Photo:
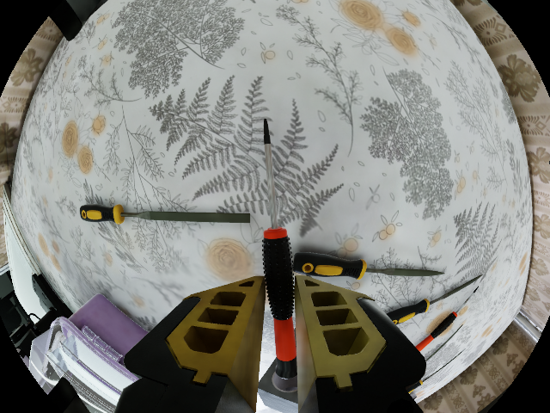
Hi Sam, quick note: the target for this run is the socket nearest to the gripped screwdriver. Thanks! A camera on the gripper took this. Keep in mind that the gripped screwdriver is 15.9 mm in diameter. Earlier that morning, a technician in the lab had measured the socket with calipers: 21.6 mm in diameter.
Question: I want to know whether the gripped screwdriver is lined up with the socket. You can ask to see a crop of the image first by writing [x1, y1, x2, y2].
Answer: [230, 293, 350, 413]
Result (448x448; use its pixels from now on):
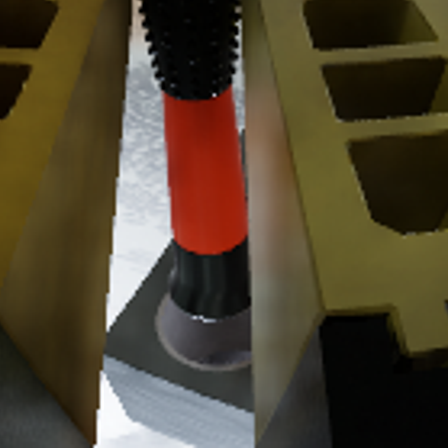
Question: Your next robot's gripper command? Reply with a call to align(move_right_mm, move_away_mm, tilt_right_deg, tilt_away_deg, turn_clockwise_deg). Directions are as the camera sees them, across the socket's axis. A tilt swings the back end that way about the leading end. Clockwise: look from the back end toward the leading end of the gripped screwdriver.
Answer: align(0.0, 1.9, -2, -9, 0)
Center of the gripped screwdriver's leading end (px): (216, 289)
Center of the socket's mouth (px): (220, 318)
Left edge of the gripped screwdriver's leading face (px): (169, 295)
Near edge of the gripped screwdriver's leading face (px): (222, 323)
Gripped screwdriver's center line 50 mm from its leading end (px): (195, 70)
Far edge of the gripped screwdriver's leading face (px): (210, 258)
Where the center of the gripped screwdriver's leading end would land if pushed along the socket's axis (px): (222, 326)
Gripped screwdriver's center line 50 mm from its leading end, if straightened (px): (186, 109)
